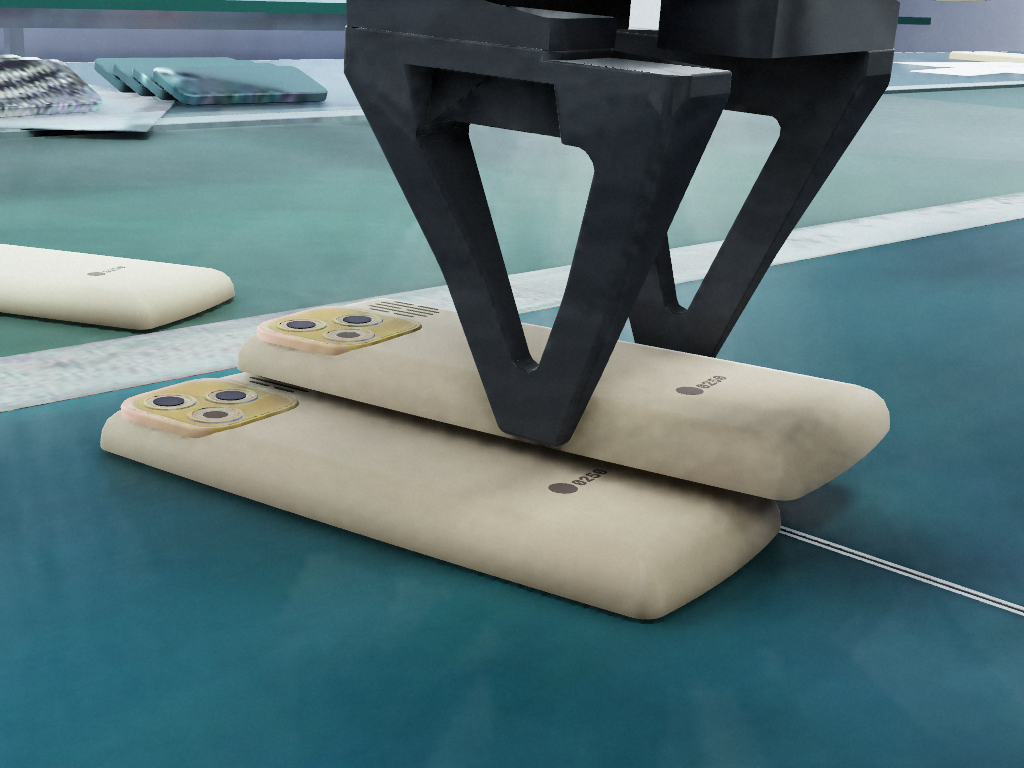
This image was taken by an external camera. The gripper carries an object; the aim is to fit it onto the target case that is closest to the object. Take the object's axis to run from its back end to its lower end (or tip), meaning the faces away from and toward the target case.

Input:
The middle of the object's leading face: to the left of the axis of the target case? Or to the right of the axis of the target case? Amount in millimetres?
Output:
Right, 26 mm
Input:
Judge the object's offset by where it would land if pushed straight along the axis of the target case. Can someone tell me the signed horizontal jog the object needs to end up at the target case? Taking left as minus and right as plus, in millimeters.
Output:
-26 mm
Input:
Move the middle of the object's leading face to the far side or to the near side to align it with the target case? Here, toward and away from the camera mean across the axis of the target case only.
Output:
Near side
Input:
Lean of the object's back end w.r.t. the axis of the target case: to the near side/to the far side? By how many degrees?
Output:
0°
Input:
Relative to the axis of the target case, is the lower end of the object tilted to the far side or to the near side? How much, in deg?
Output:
0°
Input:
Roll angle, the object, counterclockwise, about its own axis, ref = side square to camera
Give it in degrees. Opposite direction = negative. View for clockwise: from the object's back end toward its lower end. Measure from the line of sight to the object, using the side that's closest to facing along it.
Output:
-31
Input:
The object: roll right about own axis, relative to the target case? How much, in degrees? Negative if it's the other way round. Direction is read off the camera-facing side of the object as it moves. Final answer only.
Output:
-1
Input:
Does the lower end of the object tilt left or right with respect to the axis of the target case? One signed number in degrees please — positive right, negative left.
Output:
1
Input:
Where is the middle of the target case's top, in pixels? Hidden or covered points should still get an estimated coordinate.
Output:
(418,439)
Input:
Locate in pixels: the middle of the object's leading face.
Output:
(546,396)
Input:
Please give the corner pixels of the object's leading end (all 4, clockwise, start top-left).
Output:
(217,369), (374,321), (902,426), (798,506)
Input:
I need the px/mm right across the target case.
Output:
5.1
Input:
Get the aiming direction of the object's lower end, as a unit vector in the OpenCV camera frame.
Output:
[-0.03, 0.96, 0.28]
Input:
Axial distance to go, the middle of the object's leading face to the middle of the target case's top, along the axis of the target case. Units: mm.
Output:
3 mm
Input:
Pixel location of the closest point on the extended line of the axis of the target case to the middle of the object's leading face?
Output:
(418,423)
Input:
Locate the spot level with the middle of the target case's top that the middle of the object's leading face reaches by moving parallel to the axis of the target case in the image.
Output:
(545,411)
